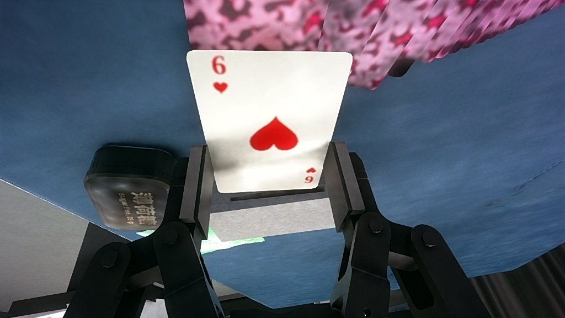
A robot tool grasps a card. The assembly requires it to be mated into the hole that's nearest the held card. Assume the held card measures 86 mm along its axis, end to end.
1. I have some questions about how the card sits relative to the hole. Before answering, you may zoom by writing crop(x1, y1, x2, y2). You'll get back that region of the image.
crop(130, 0, 420, 290)
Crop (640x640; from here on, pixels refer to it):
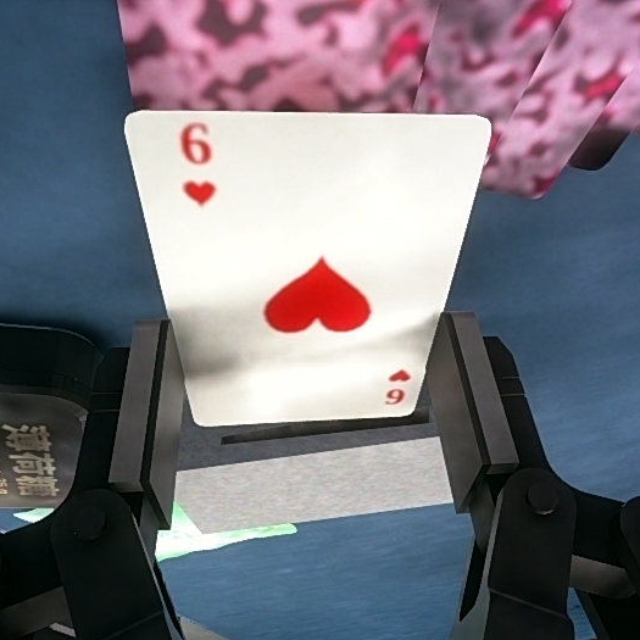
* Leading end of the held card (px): x=305, y=420
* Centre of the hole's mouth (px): x=324, y=426
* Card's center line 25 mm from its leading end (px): x=307, y=362
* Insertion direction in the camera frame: [0.11, 0.58, 0.81]
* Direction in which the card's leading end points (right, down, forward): [-0.05, 0.63, 0.78]
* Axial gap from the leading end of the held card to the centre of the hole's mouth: 16 mm
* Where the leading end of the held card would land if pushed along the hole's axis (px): x=314, y=448
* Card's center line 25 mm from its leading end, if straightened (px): x=289, y=367
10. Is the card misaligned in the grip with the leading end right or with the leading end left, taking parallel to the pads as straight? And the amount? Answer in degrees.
0°
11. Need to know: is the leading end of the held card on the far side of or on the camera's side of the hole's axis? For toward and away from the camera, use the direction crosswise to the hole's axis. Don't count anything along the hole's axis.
Camera's side
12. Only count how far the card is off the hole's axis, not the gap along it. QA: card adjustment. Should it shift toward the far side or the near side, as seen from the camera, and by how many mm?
Far side, 6 mm
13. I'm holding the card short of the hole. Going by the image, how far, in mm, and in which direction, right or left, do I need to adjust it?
5 mm, right
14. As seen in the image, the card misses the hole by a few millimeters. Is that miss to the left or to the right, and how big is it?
To the left, 5 mm
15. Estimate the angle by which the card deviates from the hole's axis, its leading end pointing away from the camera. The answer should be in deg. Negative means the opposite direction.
-1
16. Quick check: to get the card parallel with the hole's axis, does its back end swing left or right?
Left
